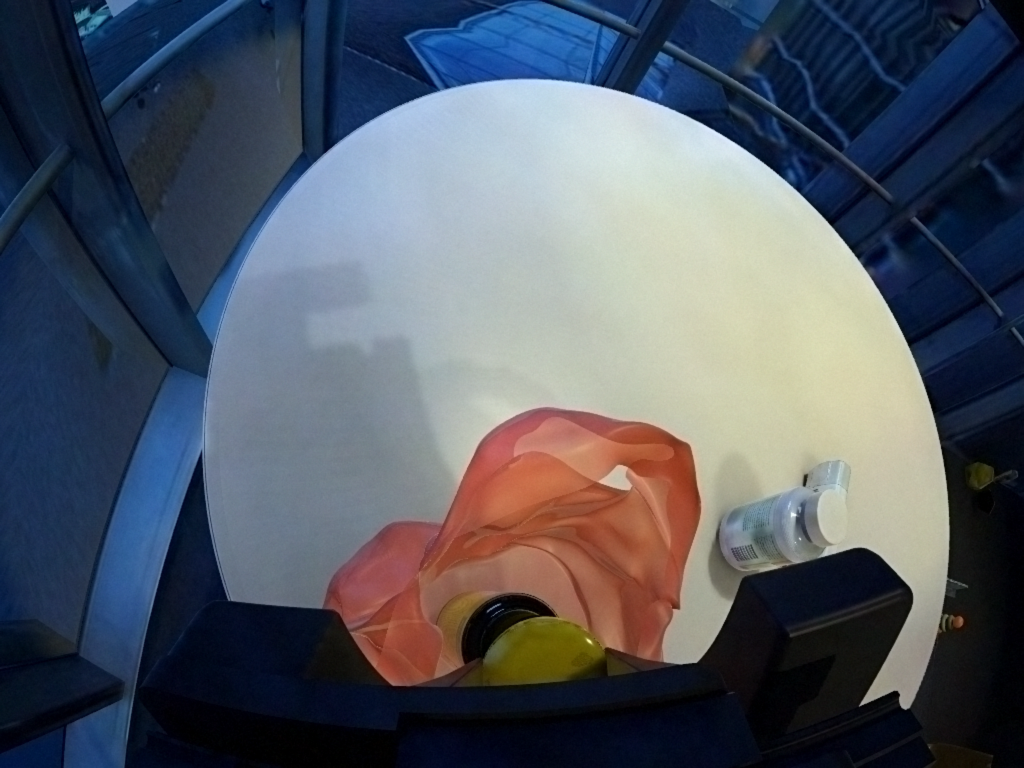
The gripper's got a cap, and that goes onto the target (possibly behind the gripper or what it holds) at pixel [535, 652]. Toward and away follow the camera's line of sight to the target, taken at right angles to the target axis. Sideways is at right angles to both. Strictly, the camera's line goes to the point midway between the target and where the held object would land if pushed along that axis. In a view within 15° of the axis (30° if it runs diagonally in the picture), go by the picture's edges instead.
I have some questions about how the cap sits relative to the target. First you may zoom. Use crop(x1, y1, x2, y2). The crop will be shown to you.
crop(340, 498, 610, 768)
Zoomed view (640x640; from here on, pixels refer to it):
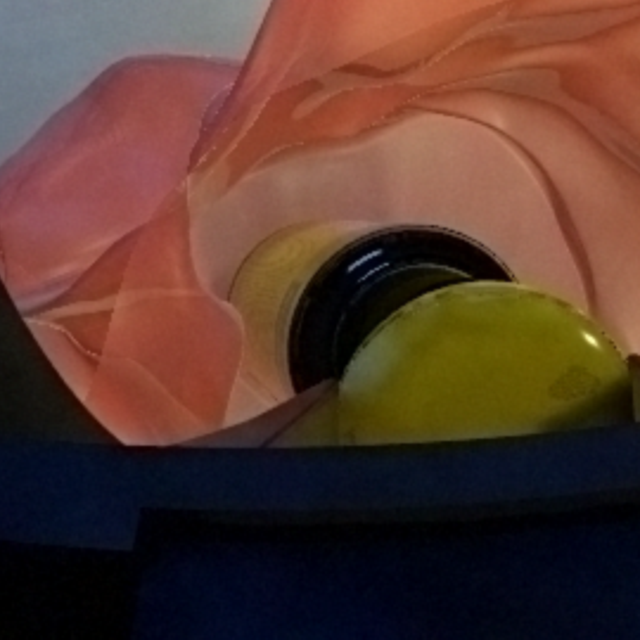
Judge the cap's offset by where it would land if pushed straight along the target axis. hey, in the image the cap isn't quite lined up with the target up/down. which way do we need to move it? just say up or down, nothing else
up
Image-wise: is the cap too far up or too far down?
Too far down
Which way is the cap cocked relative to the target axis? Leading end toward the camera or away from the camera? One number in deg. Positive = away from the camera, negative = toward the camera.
18
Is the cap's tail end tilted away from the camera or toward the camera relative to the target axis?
toward
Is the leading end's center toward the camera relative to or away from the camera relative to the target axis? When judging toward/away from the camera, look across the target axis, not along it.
toward
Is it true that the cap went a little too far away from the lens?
No
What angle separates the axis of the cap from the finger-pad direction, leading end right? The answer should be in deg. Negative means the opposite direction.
0
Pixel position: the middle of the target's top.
(462, 365)
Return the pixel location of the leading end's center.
(486, 416)
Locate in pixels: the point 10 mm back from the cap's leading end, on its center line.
(487, 432)
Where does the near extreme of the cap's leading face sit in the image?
(356, 356)
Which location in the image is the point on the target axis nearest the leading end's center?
(555, 395)
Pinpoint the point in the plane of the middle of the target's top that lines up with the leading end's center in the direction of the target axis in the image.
(403, 380)
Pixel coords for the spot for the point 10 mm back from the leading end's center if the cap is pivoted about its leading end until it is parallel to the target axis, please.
(514, 428)
